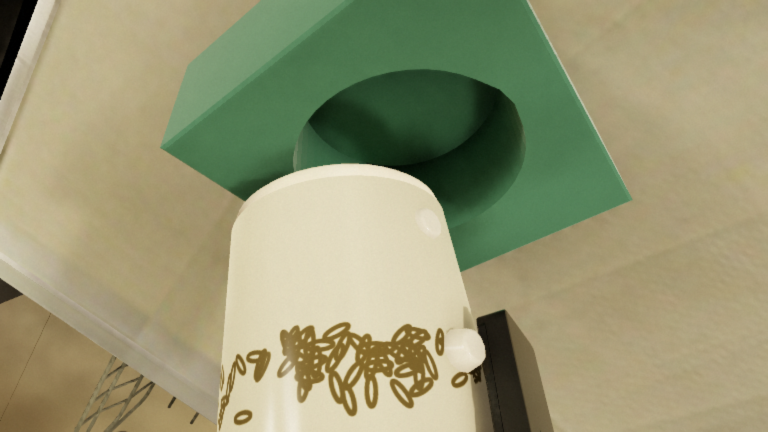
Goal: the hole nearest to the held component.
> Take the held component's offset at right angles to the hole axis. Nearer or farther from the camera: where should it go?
nearer
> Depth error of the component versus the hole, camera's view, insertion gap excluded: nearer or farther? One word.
farther
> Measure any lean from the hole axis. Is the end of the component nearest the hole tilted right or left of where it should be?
left
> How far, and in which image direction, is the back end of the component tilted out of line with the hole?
4° to the right
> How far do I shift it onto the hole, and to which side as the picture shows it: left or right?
22.0 mm to the right
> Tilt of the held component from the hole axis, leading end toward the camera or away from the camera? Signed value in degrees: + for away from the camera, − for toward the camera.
-10
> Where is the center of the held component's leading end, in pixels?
(339, 217)
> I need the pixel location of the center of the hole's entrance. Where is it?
(410, 167)
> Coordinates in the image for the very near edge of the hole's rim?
(413, 66)
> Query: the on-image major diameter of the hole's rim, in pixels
233 px
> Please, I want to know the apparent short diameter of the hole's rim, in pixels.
165 px
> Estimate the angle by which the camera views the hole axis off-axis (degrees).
46°
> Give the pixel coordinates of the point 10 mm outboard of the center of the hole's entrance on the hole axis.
(414, 193)
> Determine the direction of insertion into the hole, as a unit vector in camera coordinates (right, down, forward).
[-0.06, -0.77, 0.63]
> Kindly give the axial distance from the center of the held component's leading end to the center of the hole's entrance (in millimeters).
6.2 mm
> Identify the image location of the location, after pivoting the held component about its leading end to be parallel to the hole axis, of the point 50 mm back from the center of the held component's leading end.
(339, 382)
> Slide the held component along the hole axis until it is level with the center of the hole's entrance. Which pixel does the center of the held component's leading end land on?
(339, 202)
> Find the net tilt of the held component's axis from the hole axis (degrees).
10°
